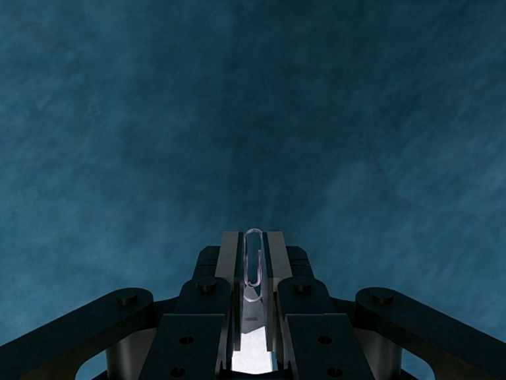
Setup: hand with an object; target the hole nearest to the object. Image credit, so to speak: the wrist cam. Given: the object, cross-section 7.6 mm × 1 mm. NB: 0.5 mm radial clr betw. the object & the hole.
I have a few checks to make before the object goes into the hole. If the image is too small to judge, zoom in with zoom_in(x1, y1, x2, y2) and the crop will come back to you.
zoom_in(180, 200, 320, 340)
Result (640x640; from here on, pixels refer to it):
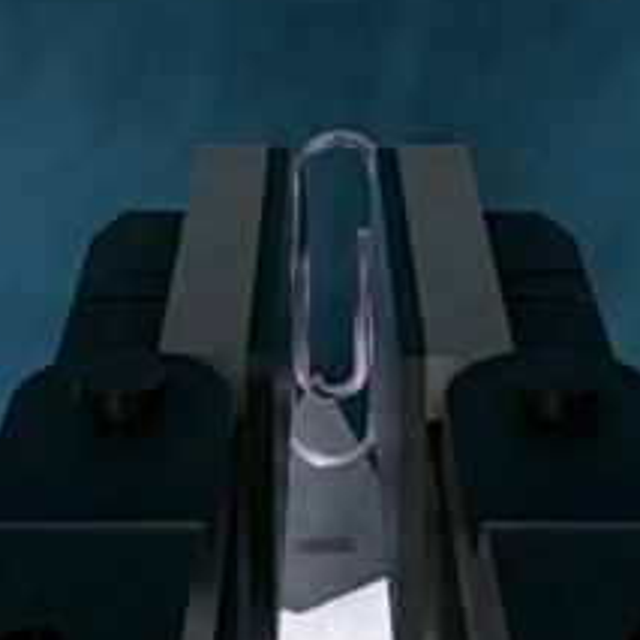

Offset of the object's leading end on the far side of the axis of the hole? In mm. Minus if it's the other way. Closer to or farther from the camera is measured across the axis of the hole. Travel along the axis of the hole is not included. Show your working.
Leading end at [332, 467], hole at [304, 546]
Gap along the axis ≈ 3.6 mm
Pushed straight in, it lands at [336, 505]
Its miss has a component of 36.5 px farther from the camera
Scale that way ≈ 7.87 px/mm
Offset = 36.5 / 7.87 = 4.6 mm
=> 4.6

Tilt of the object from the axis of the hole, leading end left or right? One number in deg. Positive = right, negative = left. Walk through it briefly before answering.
Leading end at [332, 467]
20 mm back along its center line: [332, 239]
If it were straight, that would be at [307, 240]
The difference has a component of 25.0 px right
At about 13.42 px/mm, that's 25.0 / 13.42 = 1.9 mm
Its rear end leans asin(1.9 / 20) = 5° that way, so its leading end points left
=> -5

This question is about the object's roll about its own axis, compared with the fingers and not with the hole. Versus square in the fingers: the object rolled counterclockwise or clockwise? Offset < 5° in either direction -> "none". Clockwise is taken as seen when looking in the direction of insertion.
none

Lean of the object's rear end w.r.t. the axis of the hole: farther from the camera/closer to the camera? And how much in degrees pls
closer, 1°

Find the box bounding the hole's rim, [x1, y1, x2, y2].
[248, 535, 361, 558]

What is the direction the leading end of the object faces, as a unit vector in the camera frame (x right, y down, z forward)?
[0.00, 0.93, 0.37]

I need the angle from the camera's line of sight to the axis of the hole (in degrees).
54°

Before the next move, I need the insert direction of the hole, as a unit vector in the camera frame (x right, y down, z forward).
[0.09, 0.93, 0.36]

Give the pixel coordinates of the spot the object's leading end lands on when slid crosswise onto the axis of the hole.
[300, 507]
